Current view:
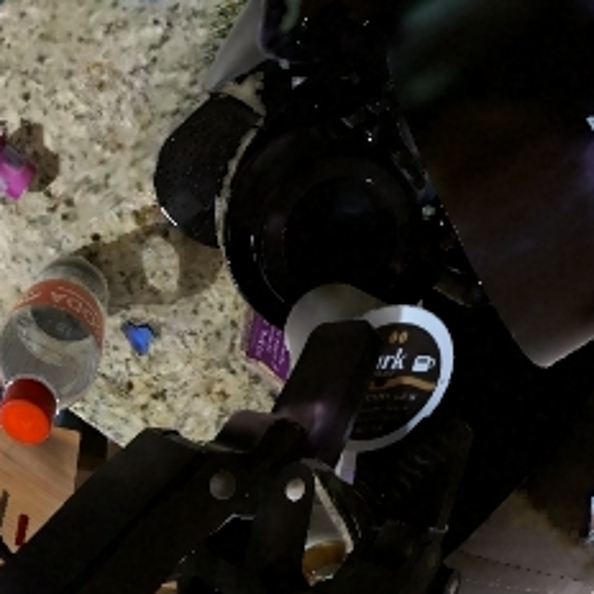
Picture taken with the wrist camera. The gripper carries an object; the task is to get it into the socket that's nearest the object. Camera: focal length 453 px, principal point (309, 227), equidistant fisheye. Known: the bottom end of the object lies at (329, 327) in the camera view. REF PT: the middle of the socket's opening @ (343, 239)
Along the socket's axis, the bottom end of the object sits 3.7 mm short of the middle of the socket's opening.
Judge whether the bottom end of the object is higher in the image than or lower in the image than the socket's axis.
Lower
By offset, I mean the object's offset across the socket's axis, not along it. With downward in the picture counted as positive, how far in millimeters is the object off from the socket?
+33.0 mm
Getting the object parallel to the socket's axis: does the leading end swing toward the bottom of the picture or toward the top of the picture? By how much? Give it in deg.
1 degree down
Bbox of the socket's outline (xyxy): [283, 176, 397, 299]
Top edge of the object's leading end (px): (331, 282)
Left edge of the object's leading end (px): (284, 334)
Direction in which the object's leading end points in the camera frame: [-0.34, -0.22, 0.91]
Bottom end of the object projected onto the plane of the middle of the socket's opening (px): (326, 323)
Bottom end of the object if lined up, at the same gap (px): (347, 241)
